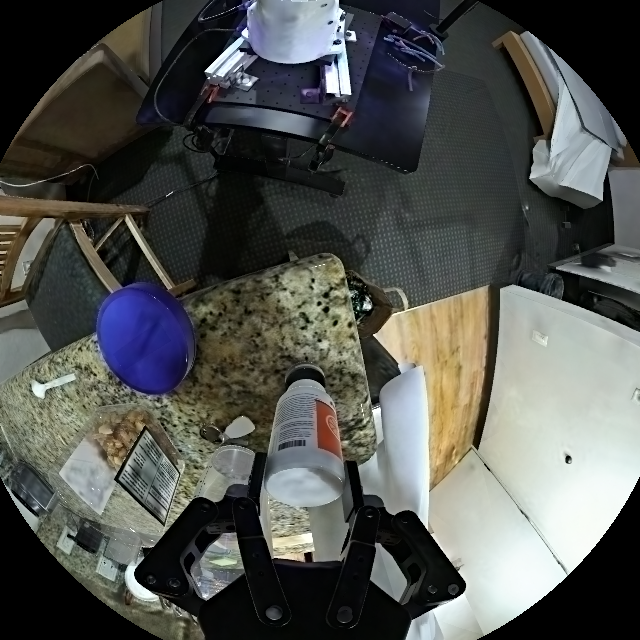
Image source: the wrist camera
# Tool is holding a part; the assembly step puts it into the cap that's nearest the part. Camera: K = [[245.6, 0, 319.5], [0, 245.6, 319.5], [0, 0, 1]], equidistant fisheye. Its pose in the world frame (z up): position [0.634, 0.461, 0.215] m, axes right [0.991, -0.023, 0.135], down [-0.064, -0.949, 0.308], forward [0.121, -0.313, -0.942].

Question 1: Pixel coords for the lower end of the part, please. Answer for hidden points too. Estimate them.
[306, 395]
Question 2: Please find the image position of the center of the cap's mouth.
[305, 385]
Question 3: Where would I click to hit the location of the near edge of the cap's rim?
[303, 369]
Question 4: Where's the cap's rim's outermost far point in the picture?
[308, 400]
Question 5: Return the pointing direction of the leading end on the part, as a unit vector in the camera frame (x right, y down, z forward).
[-0.03, -0.30, 0.95]
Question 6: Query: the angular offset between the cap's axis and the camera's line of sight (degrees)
33.5 degrees
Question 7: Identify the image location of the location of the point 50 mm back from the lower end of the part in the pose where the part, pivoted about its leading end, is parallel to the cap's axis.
[312, 432]
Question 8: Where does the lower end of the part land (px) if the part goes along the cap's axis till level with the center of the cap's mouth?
[305, 388]
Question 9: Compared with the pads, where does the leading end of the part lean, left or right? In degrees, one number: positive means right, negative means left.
-0.4
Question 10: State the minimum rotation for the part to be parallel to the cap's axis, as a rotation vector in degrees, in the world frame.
[1, 6, 0]
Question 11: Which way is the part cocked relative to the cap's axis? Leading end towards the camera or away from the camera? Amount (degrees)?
away, 1.4 degrees
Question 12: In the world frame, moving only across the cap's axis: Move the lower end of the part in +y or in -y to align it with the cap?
+y
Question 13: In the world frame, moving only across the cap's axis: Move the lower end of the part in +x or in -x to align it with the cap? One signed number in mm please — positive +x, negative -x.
+1
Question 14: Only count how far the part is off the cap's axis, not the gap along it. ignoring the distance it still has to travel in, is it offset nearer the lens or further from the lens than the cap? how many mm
further from the lens, 3 mm
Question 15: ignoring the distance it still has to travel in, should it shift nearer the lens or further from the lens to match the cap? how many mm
nearer the lens, 3 mm
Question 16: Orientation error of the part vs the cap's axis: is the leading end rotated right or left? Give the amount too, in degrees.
right, 5.7 degrees
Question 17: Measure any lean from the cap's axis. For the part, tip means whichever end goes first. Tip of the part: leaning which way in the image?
Right
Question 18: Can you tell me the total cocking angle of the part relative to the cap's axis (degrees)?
5.9 degrees
